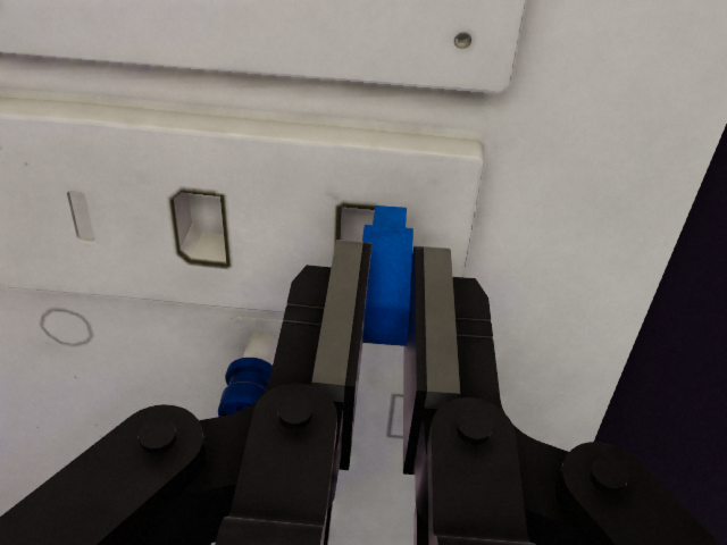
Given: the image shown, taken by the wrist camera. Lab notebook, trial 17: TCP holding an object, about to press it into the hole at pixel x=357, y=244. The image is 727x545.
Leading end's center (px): [389, 240]
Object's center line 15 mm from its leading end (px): [386, 287]
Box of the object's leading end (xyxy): [373, 204, 406, 274]
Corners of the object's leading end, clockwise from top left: [374, 204], [406, 206], [403, 274], [373, 272]
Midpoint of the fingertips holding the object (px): [387, 304]
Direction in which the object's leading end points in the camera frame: [0.07, -0.64, 0.76]
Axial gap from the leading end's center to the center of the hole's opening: 12.8 mm
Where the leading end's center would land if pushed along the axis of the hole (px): [392, 205]

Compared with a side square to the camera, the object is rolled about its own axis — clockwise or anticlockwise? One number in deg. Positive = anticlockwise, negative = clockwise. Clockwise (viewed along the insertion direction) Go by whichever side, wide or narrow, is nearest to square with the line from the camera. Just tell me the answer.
2

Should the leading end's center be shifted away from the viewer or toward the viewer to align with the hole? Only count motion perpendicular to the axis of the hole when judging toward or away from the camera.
Away

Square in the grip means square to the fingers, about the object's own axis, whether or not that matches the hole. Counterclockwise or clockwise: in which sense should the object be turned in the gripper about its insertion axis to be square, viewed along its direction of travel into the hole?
Clockwise

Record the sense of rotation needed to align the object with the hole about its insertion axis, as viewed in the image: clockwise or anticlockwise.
clockwise

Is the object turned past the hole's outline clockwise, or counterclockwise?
counterclockwise
